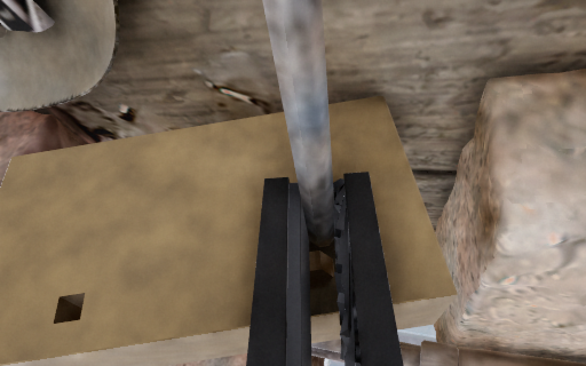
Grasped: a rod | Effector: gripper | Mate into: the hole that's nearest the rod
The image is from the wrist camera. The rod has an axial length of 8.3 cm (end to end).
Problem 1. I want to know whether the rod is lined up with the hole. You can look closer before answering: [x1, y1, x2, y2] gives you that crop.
[240, 160, 400, 320]
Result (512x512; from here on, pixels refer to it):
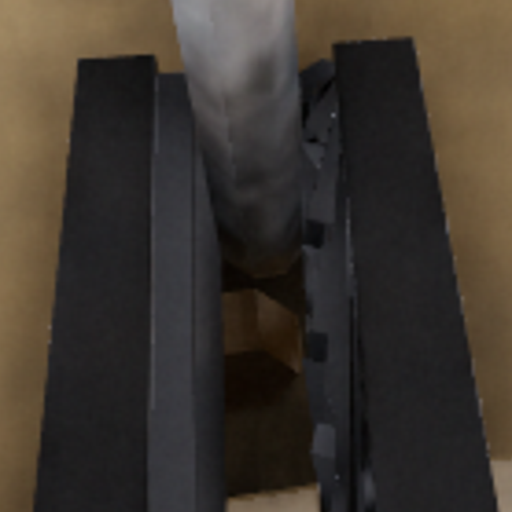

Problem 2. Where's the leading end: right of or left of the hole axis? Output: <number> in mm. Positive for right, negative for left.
3.6

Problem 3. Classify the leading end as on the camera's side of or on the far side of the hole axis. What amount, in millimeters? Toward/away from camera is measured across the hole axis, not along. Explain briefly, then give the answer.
Leading end at (263,241), hole at (239,348)
Gap along the axis ≈ 4.5 mm
Pushed straight in, it lands at (265,261)
Its miss has a component of 84.2 px away from the camera
Scale that way ≈ 9.44 px/mm
Offset = 84.2 / 9.44 = 8.9 mm
So: Far side, 8.9 mm
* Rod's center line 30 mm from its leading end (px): (240,68)
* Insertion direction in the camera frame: [0.11, 0.55, 0.83]
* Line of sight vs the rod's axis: 27°
